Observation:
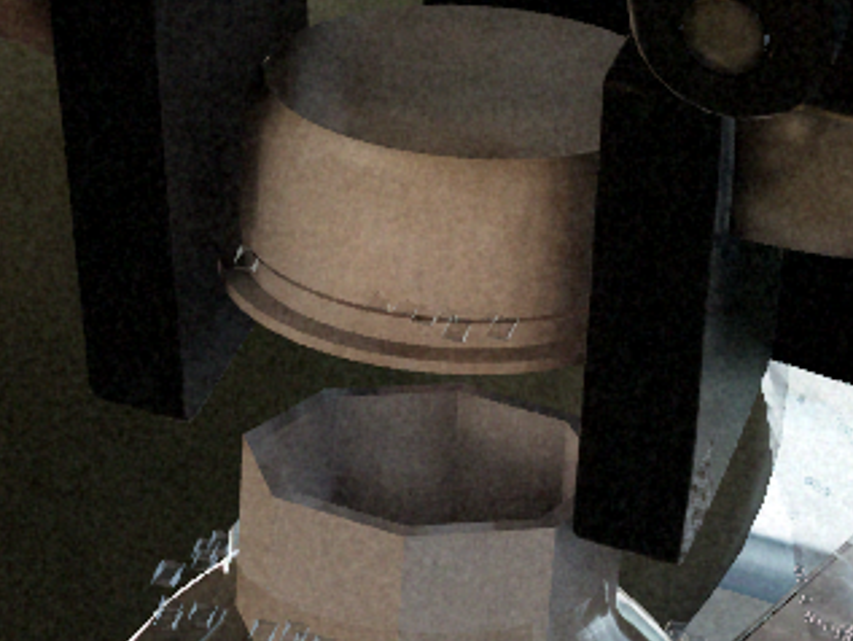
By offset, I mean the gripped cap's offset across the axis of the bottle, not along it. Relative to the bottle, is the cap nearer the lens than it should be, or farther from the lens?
Farther

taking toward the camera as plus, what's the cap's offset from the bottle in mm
-5 mm

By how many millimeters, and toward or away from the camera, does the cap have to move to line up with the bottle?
5 mm toward the camera.

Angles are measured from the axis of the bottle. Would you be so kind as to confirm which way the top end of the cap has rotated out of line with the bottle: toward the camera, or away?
Toward

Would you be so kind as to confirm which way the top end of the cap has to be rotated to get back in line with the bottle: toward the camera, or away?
Away
